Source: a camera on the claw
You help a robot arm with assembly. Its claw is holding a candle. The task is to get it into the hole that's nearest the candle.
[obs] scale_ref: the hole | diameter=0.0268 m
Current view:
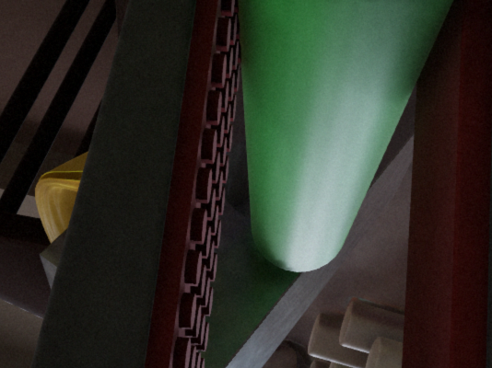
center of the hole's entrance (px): (271, 178)
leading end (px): (299, 226)
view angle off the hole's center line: 36°
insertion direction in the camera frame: [-0.16, 0.47, 0.87]
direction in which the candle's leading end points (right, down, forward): [-0.05, 0.22, 0.97]
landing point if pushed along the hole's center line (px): (296, 233)
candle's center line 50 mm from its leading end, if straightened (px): (343, 80)

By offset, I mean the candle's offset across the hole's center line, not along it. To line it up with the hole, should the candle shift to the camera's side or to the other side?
the other side

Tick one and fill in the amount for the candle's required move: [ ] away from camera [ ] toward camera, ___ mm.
Away from camera, 13.9 mm

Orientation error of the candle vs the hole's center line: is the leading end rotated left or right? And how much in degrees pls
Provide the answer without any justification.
right, 3°

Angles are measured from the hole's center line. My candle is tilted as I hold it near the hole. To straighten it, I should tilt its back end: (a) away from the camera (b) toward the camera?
a

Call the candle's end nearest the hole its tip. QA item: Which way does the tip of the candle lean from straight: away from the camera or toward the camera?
The tip leans 17° away from the camera.
